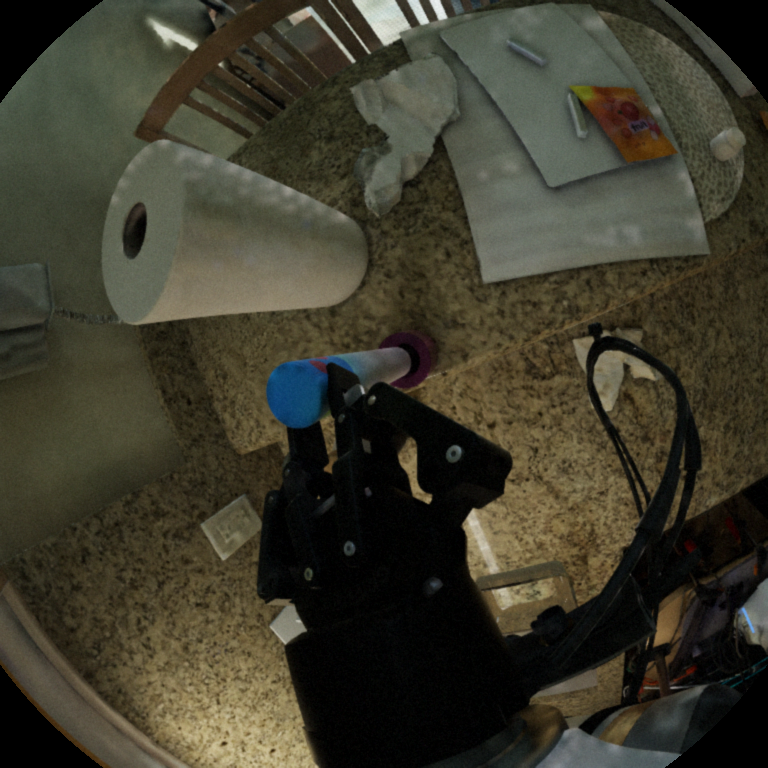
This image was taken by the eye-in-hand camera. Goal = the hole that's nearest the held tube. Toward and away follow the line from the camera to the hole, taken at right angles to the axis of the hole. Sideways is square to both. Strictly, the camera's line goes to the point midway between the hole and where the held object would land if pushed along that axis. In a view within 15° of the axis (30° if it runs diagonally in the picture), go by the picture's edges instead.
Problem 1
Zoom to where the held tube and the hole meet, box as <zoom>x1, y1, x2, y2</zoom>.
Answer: <zoom>320, 290, 440, 410</zoom>
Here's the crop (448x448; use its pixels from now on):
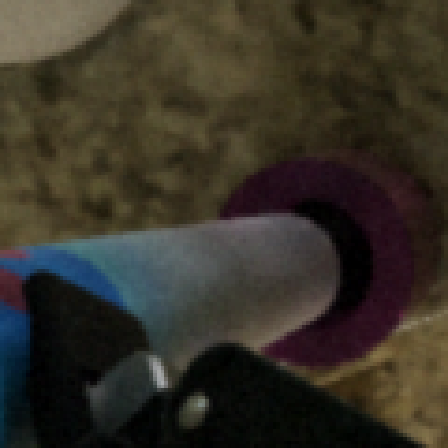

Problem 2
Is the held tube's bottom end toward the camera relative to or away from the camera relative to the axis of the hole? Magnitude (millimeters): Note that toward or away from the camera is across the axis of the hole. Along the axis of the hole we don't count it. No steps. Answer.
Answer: away, 6 mm

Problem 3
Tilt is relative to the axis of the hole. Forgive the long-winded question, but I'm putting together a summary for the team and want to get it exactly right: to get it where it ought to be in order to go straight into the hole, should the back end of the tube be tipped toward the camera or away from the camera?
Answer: Away

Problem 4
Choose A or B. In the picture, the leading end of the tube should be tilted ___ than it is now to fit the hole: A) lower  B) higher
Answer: B

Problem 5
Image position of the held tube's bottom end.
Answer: [285, 270]

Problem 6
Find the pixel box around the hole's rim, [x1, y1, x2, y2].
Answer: [246, 198, 373, 330]

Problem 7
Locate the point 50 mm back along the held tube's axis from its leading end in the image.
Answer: [238, 287]

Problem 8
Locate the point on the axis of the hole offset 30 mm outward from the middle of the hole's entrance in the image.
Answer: [278, 281]

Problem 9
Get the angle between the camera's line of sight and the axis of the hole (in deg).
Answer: 19°

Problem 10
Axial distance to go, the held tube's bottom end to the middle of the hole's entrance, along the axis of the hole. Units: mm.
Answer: Unclear from this far: roughly 0 to 30 mm. A closer look would help.

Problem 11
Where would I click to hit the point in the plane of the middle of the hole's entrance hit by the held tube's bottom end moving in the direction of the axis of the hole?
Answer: [290, 267]
